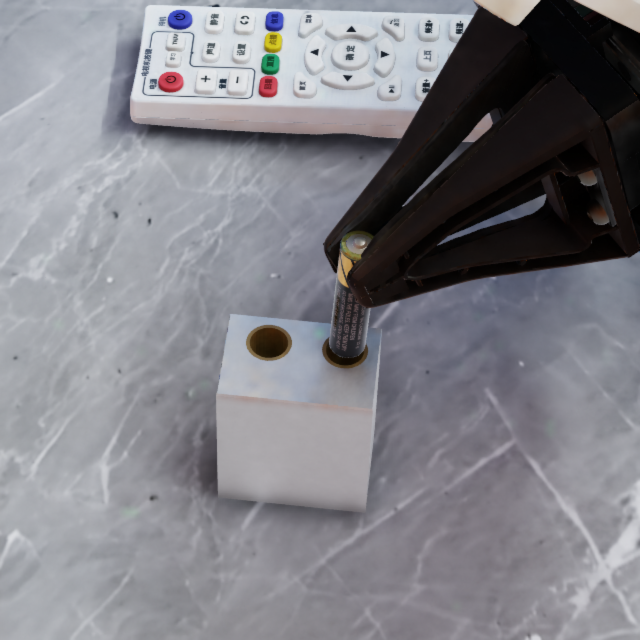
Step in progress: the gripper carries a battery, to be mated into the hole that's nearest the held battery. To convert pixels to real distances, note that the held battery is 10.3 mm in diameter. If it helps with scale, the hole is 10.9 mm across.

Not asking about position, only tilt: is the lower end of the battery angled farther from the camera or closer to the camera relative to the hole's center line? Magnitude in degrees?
closer, 1°

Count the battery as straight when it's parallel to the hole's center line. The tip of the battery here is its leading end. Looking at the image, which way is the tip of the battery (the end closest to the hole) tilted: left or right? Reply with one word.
left

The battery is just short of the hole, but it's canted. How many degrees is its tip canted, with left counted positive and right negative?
+3°

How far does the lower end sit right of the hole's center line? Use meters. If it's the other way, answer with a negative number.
0.000
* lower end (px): (346, 345)
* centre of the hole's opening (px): (345, 350)
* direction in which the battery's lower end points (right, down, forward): [-0.07, 0.64, 0.77]
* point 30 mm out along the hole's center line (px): (348, 282)
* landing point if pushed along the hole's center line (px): (346, 350)
